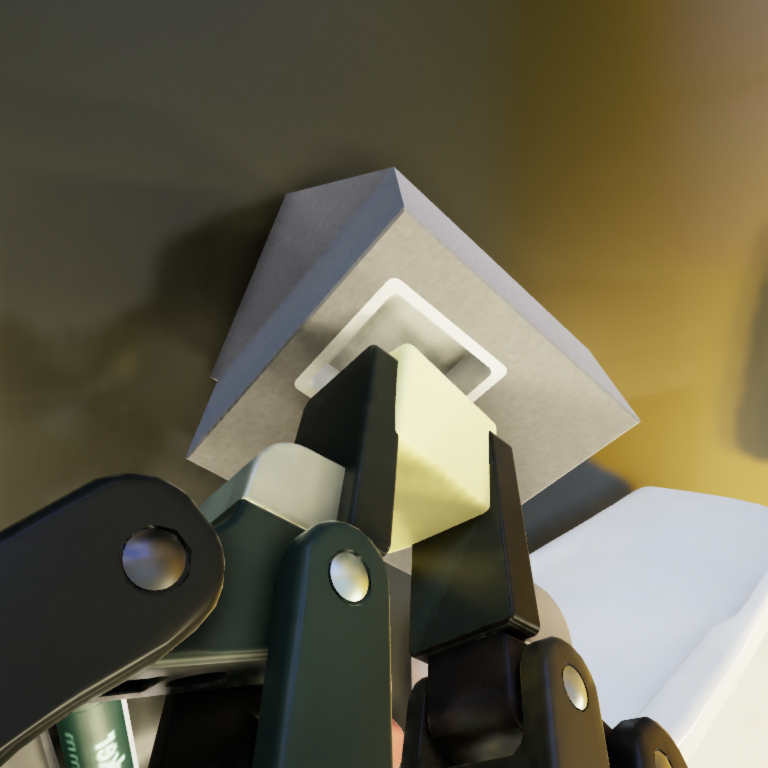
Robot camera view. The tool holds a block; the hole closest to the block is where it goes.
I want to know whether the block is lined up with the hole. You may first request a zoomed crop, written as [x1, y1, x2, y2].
[250, 260, 550, 560]
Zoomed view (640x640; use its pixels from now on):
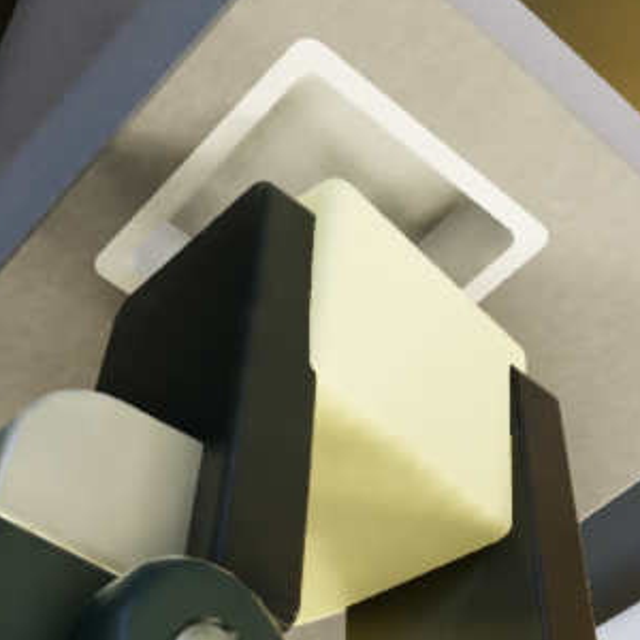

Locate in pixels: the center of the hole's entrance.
[321, 251]

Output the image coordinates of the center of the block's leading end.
[326, 323]

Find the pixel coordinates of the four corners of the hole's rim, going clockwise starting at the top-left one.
[308, 66], [521, 238], [331, 401], [121, 264]

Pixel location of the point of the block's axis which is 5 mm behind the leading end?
[320, 363]

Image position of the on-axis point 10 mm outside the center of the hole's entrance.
[328, 311]

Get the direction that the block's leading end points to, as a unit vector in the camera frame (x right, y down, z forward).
[0.13, -0.70, 0.70]

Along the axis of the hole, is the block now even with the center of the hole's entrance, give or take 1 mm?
no

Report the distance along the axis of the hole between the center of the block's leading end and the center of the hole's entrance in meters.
0.008 m

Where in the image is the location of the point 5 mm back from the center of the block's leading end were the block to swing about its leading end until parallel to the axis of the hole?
[330, 356]

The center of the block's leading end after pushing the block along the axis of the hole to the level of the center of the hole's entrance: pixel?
[320, 275]

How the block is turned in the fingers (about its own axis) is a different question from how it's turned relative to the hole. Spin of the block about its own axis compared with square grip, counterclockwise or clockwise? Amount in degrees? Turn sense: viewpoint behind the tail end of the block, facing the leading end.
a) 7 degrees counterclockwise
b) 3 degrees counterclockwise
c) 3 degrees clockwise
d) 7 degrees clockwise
d

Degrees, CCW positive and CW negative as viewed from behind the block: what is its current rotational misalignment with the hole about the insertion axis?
-6°

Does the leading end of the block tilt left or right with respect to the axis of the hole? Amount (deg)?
right, 11 degrees

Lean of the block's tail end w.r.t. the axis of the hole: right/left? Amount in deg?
left, 11 degrees

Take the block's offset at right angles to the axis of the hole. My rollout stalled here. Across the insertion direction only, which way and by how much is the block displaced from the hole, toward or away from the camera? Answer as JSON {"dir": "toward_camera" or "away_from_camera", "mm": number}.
{"dir": "away_from_camera", "mm": 3}

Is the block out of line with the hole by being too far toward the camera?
No

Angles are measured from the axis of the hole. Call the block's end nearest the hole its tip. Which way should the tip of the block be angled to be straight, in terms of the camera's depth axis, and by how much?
Away from the camera, 9°
